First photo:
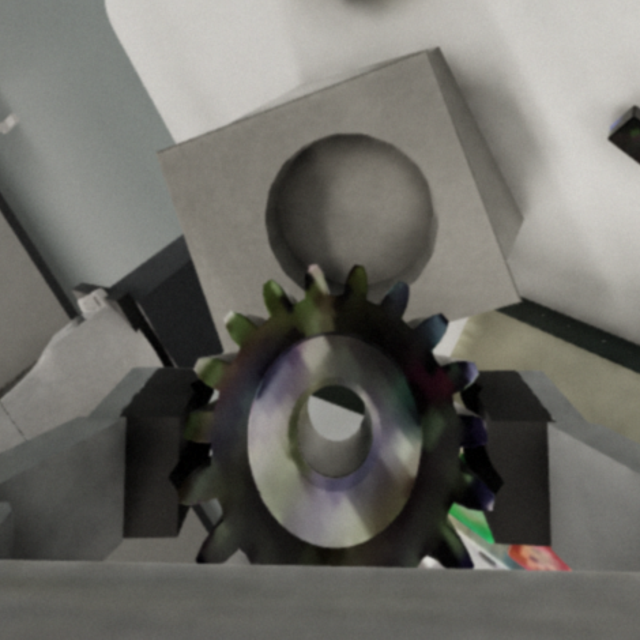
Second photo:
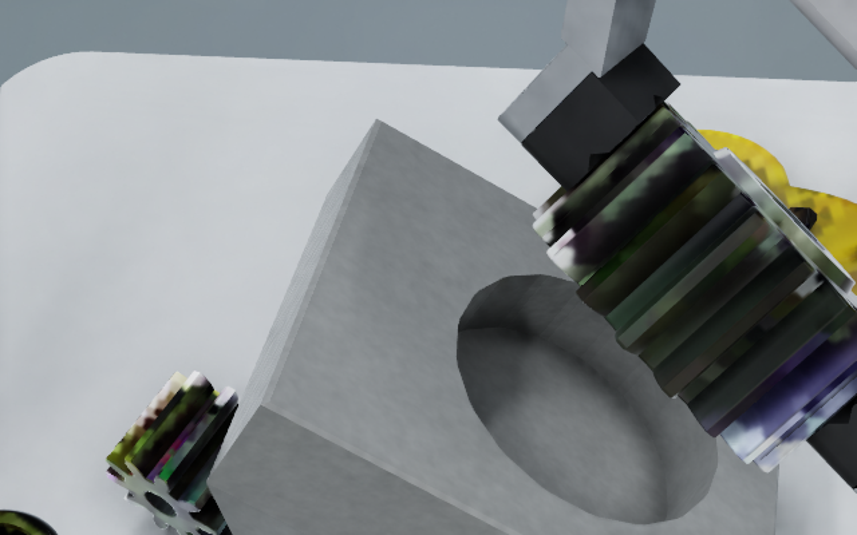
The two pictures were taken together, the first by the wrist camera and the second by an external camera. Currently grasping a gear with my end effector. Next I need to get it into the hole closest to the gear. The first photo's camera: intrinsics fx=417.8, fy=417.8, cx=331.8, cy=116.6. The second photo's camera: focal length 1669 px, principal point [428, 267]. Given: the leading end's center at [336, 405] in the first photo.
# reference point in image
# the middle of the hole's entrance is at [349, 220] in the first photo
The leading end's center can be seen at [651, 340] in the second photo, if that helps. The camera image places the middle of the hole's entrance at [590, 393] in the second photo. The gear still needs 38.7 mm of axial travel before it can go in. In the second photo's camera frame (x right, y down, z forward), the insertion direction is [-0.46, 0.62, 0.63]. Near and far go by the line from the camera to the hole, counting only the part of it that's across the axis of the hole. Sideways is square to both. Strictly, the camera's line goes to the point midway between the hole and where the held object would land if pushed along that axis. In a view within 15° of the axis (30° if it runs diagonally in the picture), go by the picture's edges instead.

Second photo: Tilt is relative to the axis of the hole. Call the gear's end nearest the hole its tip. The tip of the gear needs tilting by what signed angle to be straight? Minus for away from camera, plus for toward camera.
-28°
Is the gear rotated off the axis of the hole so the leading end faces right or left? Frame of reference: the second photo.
Left
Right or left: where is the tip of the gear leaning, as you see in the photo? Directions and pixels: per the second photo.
left
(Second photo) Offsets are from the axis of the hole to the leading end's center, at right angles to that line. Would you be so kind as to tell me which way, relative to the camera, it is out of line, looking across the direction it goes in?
Toward the camera
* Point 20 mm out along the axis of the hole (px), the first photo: [341, 240]
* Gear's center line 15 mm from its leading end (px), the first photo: [335, 417]
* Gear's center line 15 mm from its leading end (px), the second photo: [728, 270]
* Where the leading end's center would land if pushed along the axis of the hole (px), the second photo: [519, 484]
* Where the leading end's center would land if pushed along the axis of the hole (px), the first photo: [352, 316]
